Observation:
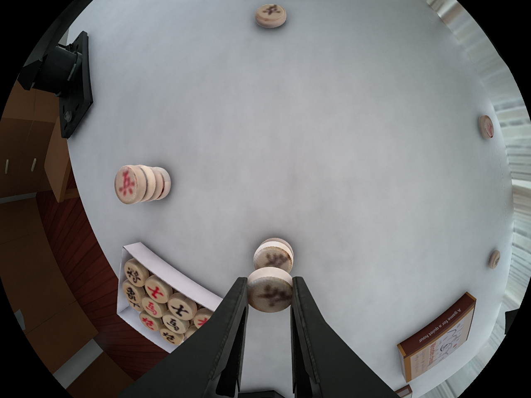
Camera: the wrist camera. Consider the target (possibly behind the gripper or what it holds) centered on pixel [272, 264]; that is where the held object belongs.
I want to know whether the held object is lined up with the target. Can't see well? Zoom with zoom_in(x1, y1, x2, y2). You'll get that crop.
zoom_in(220, 220, 320, 320)
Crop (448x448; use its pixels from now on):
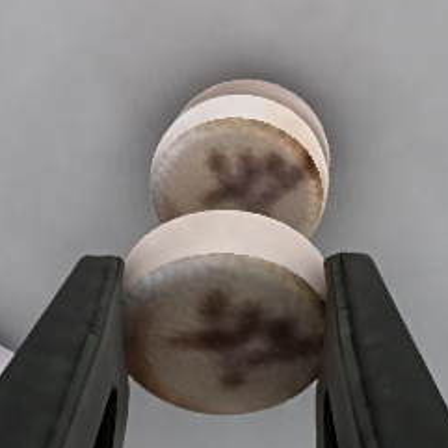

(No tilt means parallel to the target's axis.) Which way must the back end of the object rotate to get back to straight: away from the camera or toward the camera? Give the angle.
Toward the camera, 3°

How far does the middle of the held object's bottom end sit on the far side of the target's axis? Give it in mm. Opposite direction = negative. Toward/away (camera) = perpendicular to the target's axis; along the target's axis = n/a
2

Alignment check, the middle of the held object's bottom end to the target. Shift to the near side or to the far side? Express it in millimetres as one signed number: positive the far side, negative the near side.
-2

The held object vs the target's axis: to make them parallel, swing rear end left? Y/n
Yes

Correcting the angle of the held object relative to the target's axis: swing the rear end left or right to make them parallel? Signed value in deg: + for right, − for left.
-4

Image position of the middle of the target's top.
[236, 197]

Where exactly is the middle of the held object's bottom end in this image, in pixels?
[225, 292]

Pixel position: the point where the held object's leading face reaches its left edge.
[119, 279]

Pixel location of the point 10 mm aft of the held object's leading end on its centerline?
[222, 343]

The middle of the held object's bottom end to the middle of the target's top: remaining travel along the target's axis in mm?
23 mm

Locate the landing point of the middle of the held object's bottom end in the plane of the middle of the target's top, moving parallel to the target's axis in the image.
[238, 207]

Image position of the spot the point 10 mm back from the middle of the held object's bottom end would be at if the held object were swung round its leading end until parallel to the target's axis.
[218, 339]
